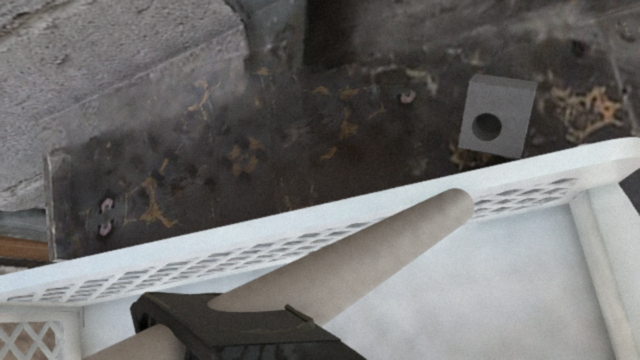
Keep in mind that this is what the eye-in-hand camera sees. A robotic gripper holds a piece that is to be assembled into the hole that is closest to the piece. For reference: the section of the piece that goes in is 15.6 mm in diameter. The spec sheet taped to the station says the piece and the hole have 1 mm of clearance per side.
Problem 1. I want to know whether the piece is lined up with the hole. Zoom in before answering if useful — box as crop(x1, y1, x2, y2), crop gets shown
crop(330, 80, 550, 300)
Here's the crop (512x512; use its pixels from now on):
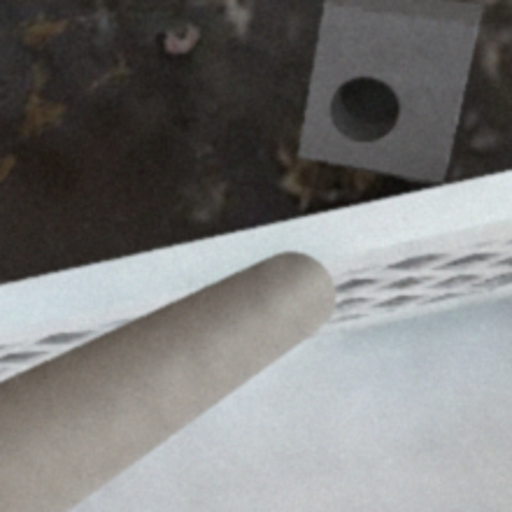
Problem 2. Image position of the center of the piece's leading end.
[293, 294]
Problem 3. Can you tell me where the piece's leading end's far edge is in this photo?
[273, 330]
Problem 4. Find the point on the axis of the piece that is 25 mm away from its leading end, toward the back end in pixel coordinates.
[252, 318]
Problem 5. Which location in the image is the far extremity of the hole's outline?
[350, 139]
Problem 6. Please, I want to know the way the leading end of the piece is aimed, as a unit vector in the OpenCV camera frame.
[0.48, -0.12, 0.87]
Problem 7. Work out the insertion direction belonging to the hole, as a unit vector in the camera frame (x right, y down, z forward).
[0.39, -0.33, 0.86]
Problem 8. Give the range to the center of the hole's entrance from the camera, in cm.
35.2 cm
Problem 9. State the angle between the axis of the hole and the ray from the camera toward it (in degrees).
16
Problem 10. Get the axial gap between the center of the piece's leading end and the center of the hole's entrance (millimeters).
122.0
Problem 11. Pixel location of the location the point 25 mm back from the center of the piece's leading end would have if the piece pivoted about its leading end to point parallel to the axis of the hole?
[266, 350]
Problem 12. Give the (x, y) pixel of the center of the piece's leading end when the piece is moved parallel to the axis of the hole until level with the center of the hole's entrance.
[373, 121]
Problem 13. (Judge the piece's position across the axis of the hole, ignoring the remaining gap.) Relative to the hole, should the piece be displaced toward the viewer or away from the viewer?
Toward the viewer
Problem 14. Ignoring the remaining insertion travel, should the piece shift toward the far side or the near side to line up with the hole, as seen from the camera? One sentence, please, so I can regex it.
It should shift toward the near side.
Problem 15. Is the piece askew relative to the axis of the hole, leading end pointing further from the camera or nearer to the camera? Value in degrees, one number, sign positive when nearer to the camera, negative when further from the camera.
-9
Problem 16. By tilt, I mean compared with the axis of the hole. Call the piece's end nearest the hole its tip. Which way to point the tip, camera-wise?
Toward the camera.
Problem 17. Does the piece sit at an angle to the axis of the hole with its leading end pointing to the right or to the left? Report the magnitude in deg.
10° right
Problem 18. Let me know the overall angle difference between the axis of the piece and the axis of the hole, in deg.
14
